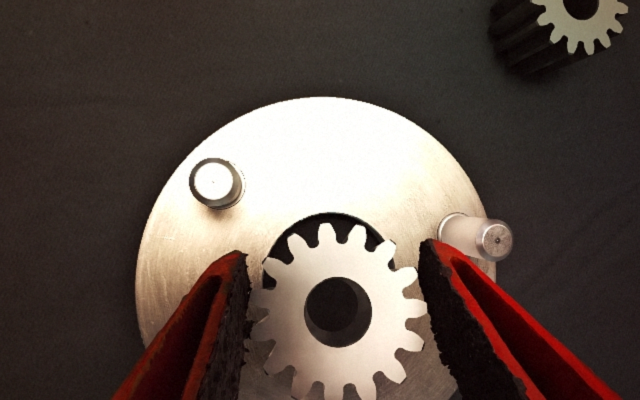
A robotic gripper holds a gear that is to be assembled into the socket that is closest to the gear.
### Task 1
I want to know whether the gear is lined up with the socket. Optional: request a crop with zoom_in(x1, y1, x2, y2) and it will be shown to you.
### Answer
zoom_in(150, 70, 480, 400)
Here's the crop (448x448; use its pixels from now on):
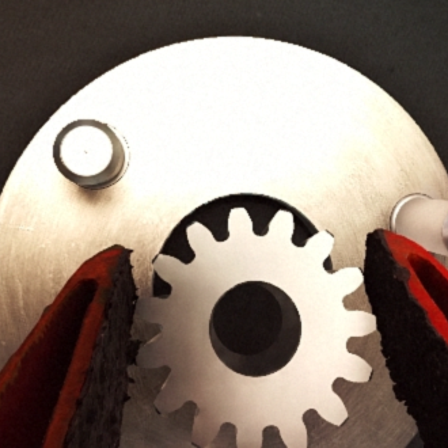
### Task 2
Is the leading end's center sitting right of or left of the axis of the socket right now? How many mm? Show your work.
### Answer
Leading end at (247, 318), socket at (245, 285)
Gap along the axis ≈ 29.3 mm
Pushed straight in, it lands at (224, 289)
Its miss has a component of 21.0 px left
Scale that way ≈ 3.58 px/mm
Offset = 21.0 / 3.58 = 5.9 mm
So: 5.9 mm left
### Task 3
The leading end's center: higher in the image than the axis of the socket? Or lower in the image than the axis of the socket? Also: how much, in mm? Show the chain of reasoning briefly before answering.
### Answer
Leading end at (247, 318), socket at (245, 285)
Gap along the axis ≈ 29.3 mm
Pushed straight in, it lands at (224, 289)
Its miss has a component of 2.7 px down in the image
Scale that way ≈ 3.64 px/mm
Offset = 2.7 / 3.64 = 0.7 mm
So: 0.7 mm lower
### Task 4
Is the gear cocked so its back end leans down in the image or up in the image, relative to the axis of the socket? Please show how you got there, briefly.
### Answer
Leading end at (247, 318)
20 mm back along its center line: (253, 325)
If it were straight, that would be at (270, 348)
The difference has a component of 23.1 px up in the image
At about 5.52 px/mm, that's 23.1 / 5.52 = 4.2 mm
Its back end leans asin(4.2 / 20) = 12° that way, so its leading end points down in the image
So: up
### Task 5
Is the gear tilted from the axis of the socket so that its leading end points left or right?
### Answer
right
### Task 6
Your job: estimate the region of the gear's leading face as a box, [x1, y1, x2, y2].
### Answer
[151, 222, 343, 421]
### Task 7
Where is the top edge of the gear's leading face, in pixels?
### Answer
(246, 221)
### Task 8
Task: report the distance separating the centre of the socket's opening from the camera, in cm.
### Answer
14.7 cm
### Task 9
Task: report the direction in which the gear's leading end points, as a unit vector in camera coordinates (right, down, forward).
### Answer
[-0.02, 0.20, 0.98]
